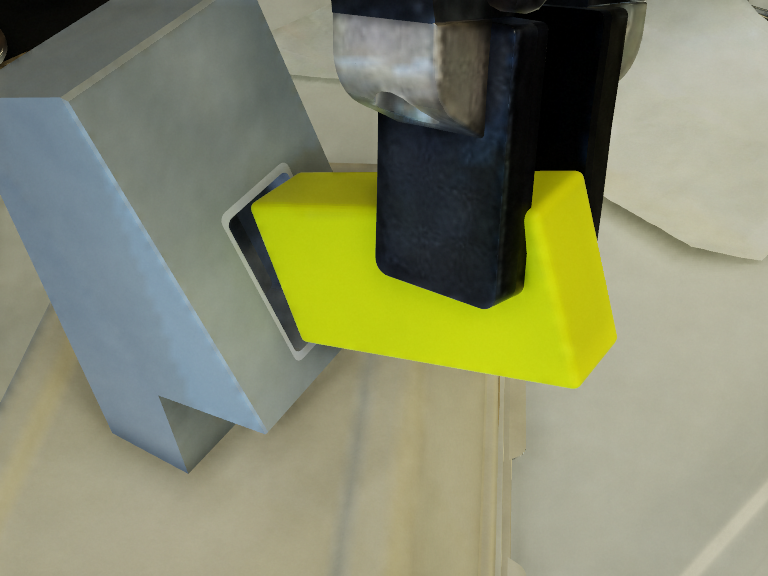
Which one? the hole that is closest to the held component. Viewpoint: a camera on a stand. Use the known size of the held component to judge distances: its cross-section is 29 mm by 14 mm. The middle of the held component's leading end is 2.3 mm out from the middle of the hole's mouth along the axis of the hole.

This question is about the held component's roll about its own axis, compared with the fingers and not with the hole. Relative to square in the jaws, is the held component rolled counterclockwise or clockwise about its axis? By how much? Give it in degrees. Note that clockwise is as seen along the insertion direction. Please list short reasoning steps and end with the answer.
Across its leading end, its midline runs from (273, 187) to (324, 323)
Square in the fingers, that would run from (288, 180) to (311, 332)
So it's rolled about 15° counterclockwise
Answer: 15° counterclockwise

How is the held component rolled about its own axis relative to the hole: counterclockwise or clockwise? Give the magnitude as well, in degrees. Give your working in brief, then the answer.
Across its leading end, its midline runs from (273, 187) to (324, 323)
Matched to the hole, that would run from (265, 193) to (331, 316)
So it's rolled about 9° clockwise
Answer: 9° clockwise

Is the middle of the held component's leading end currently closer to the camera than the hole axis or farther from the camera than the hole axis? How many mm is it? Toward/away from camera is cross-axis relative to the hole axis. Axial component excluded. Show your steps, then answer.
Leading end at (300, 257), hole at (291, 264)
Gap along the axis ≈ 2.3 mm
Pushed straight in, it lands at (291, 256)
Its miss has a component of 1.6 px closer to the camera
Scale that way ≈ 3.9 px/mm
Offset = 1.6 / 3.9 = 0.4 mm
Answer: 0.4 mm closer

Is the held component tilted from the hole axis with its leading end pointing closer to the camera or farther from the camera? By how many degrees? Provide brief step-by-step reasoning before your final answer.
If it were straight, the held component would be seen about 44° from end-on
It's seen about 43° from end-on
Its back end leans 44 - 43 = 1° closer to the camera, so its leading end points farther from the camera
Answer: 1° farther

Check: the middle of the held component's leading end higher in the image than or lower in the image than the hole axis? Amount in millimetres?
1.5 mm higher

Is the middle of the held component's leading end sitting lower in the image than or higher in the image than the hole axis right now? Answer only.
Higher
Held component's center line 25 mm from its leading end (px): (402, 266)
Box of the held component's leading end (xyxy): [245, 170, 347, 343]
